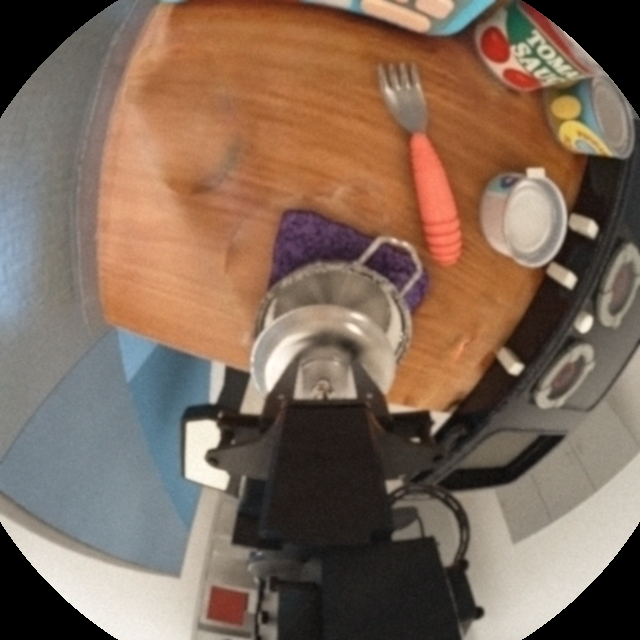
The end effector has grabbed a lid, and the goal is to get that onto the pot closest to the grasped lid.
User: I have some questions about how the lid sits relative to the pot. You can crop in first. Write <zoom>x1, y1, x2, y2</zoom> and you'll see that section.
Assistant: <zoom>120, 140, 450, 470</zoom>
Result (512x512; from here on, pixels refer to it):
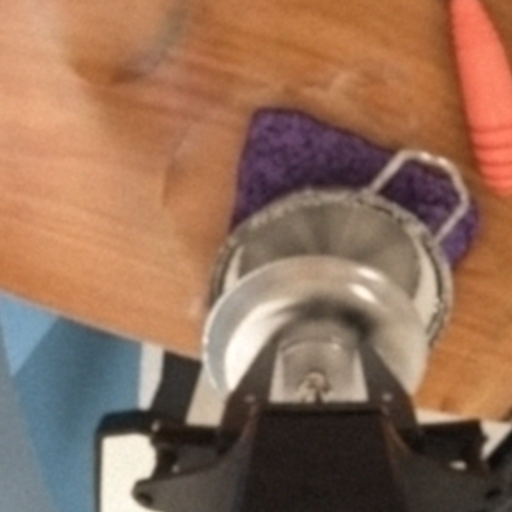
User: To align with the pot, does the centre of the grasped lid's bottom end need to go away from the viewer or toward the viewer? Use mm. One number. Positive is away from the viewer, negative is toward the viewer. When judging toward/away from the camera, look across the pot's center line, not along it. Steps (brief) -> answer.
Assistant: Leading end at (314, 362), pot at (330, 311)
Gap along the axis ≈ 11.4 mm
Pushed straight on, it lands at (314, 345)
Its miss has a component of 33.6 px away from the viewer
Scale that way ≈ 1.86 px/mm
Offset = 33.6 / 1.86 = 18.1 mm
So: -18.1
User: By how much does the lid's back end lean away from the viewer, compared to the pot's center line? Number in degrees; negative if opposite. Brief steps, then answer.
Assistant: If it were straight, the lid would be seen about 42° from end-on
It's seen about 36° from end-on
Its back end leans 42 - 36 = 6° toward the viewer, so its leading end points away from the viewer
So: -6
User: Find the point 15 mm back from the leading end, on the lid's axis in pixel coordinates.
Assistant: (314, 384)
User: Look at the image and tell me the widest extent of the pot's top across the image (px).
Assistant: 240 px
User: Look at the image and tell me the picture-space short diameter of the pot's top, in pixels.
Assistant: 204 px
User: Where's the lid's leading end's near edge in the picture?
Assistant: (310, 255)
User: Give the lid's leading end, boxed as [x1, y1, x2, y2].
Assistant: [203, 255, 426, 440]
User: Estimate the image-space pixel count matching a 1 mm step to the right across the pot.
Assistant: 2.4
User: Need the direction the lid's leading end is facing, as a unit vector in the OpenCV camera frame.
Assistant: [0.01, -0.40, 0.91]
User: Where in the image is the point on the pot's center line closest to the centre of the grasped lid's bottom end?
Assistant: (331, 327)
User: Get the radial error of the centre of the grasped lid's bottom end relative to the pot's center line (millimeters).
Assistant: 19.4 mm
